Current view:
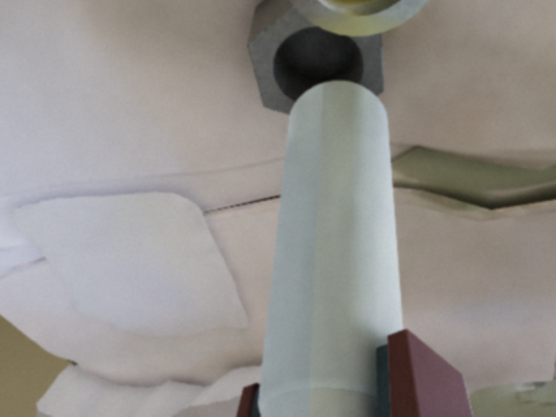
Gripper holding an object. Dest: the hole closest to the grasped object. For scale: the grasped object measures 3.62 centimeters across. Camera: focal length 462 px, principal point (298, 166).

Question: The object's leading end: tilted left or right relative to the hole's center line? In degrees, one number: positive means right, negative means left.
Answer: 2
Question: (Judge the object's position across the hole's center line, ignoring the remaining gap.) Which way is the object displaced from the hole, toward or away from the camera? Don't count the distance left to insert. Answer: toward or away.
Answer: away
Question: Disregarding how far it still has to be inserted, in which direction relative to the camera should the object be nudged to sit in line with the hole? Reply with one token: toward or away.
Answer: toward
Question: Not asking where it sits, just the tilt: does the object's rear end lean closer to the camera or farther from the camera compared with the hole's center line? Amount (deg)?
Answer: Closer, 3 degrees
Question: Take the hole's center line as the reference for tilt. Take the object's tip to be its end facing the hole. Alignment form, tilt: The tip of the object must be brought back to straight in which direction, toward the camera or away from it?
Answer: The tip must be brought back 3° toward the camera.
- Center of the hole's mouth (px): (318, 69)
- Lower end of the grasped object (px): (337, 119)
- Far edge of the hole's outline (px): (319, 106)
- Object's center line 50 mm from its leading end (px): (336, 214)
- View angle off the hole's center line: 30 degrees
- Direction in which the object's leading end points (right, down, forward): [0.08, -0.63, 0.77]
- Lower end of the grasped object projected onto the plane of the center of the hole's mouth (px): (335, 80)
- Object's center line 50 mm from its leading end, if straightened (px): (343, 219)
